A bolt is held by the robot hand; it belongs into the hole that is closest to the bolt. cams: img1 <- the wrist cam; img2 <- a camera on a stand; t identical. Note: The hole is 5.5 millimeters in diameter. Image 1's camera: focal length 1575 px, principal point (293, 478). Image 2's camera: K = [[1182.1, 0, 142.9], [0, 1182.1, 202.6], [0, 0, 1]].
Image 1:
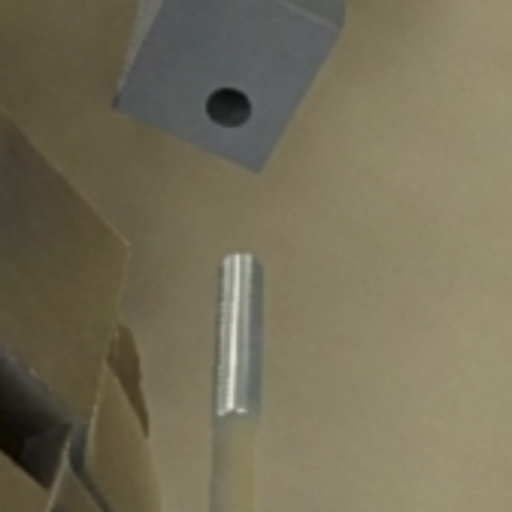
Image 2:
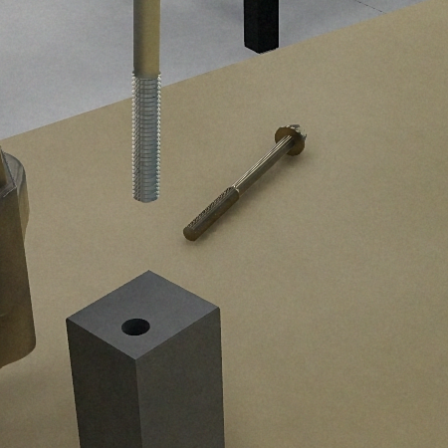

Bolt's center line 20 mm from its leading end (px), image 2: (146, 95)
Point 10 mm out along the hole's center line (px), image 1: (220, 156)
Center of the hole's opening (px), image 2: (135, 326)
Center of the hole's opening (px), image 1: (228, 107)
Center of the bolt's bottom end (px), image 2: (145, 198)
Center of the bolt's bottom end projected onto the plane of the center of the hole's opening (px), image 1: (263, 115)
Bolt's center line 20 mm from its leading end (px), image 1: (236, 396)
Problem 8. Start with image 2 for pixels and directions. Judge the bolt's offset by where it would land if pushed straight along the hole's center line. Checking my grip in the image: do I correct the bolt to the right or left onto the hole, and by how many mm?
Left, 3.6 mm
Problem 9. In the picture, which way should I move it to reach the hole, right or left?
left
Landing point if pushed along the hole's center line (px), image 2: (155, 333)
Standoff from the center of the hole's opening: 29.3 mm
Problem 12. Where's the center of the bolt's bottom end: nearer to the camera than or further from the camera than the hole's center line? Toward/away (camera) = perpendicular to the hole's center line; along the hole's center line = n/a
Nearer
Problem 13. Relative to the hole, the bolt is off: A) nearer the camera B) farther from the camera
A
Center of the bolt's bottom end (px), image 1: (241, 267)
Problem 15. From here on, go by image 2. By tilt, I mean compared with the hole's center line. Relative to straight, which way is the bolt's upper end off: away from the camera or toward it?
Its upper end is off toward the camera.
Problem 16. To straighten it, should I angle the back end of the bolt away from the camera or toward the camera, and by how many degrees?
Away from the camera, 2 degrees
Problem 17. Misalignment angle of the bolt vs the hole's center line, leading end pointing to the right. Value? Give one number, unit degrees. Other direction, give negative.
-4
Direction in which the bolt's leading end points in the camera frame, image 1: [0.00, -0.72, 0.69]
